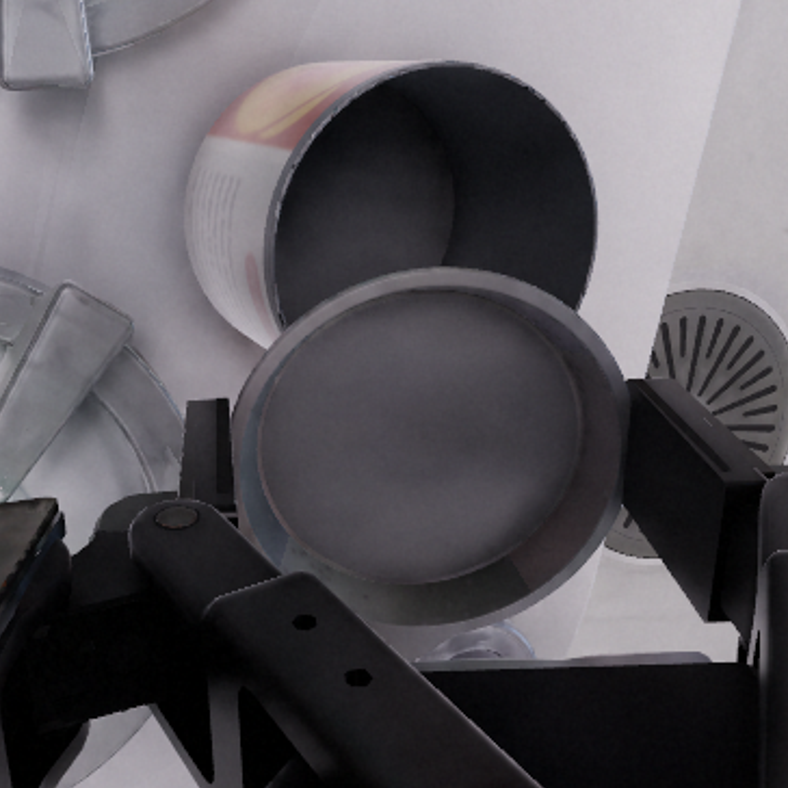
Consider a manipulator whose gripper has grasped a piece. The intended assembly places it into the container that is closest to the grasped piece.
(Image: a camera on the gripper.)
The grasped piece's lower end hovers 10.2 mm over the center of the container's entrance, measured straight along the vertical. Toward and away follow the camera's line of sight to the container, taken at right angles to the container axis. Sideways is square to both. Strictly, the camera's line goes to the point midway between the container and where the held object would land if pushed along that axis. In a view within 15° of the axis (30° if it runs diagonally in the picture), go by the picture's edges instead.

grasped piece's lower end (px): [417, 442]
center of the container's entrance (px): [440, 248]
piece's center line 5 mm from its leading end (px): [424, 455]
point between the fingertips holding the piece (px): [417, 424]
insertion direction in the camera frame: [-0.26, -0.23, 0.94]
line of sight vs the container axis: 29°
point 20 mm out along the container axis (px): [502, 266]
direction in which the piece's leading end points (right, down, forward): [-0.01, -0.35, 0.94]
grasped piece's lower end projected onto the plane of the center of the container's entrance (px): [391, 423]
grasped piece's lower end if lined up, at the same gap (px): [470, 256]
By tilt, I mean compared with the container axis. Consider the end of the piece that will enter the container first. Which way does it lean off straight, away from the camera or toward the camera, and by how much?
Away from the camera, 10°
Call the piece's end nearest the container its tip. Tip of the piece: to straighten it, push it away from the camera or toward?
Toward
